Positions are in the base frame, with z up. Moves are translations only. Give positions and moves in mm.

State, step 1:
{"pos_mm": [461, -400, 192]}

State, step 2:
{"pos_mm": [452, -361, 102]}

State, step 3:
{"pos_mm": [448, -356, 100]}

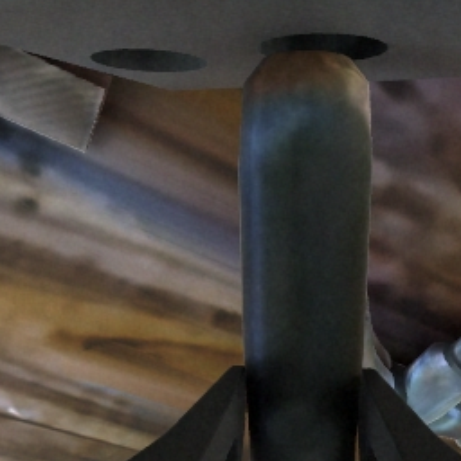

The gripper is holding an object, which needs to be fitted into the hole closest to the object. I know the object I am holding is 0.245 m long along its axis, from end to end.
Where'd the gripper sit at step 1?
[461, -400, 192]
